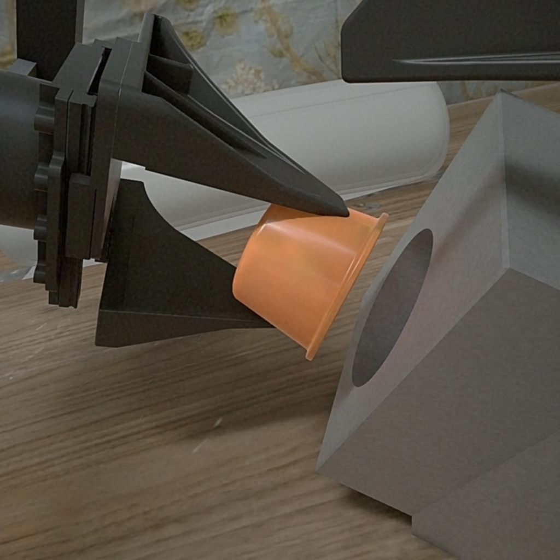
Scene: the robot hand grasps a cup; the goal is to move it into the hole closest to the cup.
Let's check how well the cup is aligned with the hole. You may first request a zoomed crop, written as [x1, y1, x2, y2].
[130, 170, 460, 500]
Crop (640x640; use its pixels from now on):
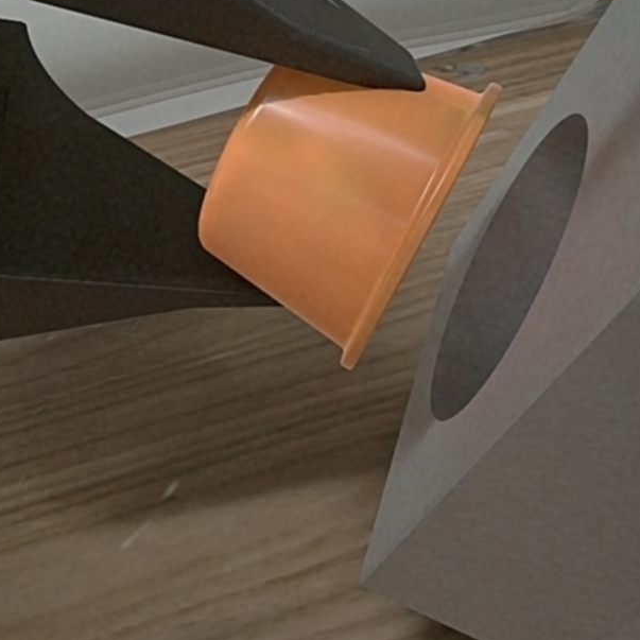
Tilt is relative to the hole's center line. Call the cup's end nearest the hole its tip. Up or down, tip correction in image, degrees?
Up 4°
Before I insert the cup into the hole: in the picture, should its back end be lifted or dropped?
Dropped
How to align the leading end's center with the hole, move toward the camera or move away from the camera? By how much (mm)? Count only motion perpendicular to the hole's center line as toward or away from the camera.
0.3 mm toward
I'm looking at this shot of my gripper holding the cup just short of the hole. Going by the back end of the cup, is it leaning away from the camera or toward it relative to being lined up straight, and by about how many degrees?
Away from the camera, 6°
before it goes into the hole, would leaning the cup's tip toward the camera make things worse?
yes
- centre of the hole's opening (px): (502, 265)
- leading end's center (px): (426, 230)
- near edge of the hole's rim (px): (542, 283)
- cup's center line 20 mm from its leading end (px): (336, 182)
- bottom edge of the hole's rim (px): (432, 415)
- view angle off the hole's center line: 78°
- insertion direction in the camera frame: [0.91, 0.41, -0.02]
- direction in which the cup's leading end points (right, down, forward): [0.87, 0.47, -0.12]
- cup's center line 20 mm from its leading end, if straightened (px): (333, 188)
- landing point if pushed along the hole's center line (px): (502, 264)
